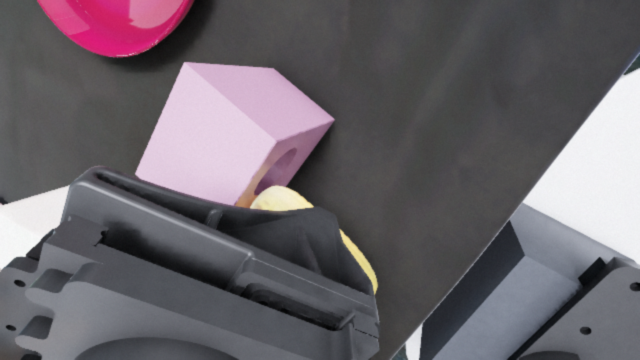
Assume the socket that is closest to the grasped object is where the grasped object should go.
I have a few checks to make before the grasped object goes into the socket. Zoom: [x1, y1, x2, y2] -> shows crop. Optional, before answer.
[150, 110, 320, 280]
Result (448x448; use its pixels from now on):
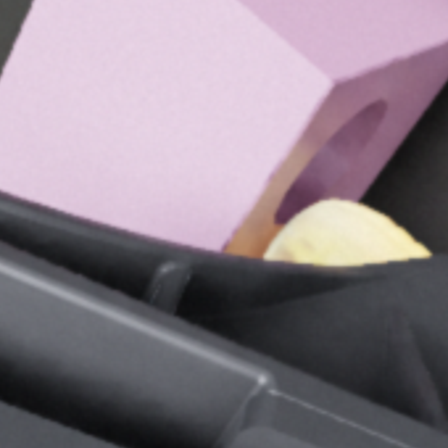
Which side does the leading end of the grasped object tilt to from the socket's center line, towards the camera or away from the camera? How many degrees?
away, 1°
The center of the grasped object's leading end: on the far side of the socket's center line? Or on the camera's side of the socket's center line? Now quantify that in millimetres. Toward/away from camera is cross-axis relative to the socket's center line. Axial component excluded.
Unclear from this view: probably between 7.0 mm to the camera's side and 6.0 mm to the far side. A closer look or another angle would help.
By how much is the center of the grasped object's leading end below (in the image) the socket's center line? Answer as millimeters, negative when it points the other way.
18.8
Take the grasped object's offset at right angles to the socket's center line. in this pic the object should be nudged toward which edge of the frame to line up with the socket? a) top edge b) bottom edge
a
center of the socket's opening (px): (332, 162)
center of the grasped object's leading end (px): (282, 232)
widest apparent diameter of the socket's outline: 165 px
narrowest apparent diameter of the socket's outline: 34 px
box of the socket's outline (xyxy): [274, 98, 387, 225]
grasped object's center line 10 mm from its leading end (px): (316, 261)
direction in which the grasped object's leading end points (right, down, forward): [-0.77, -0.63, 0.09]
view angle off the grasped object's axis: 78°
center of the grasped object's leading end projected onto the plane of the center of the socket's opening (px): (272, 224)
